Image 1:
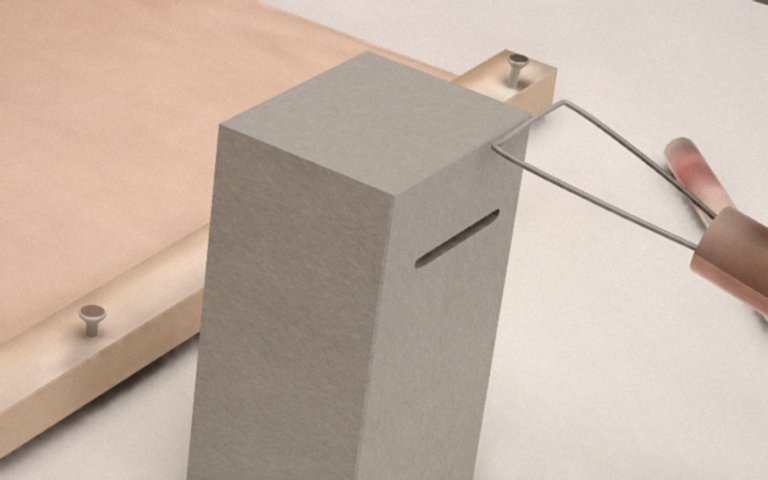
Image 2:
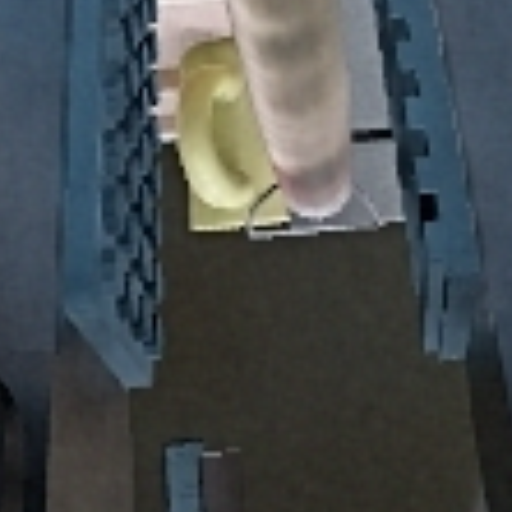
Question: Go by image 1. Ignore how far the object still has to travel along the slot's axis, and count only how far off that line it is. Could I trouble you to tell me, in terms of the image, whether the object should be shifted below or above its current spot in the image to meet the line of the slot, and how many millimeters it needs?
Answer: Below, 31 mm
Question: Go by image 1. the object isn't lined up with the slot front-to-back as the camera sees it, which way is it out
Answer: back, away from the camera
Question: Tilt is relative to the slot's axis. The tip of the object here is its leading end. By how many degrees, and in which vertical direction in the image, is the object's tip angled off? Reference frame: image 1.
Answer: 9.1° up
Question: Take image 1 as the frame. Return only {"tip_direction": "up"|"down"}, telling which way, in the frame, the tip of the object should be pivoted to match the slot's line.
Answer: {"tip_direction": "down"}
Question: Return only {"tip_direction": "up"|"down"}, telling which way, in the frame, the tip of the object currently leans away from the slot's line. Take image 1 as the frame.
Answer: {"tip_direction": "up"}
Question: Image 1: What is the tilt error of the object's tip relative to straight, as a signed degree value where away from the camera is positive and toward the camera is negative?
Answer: -7.9°
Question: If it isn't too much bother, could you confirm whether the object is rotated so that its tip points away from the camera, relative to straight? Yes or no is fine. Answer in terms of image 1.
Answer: No
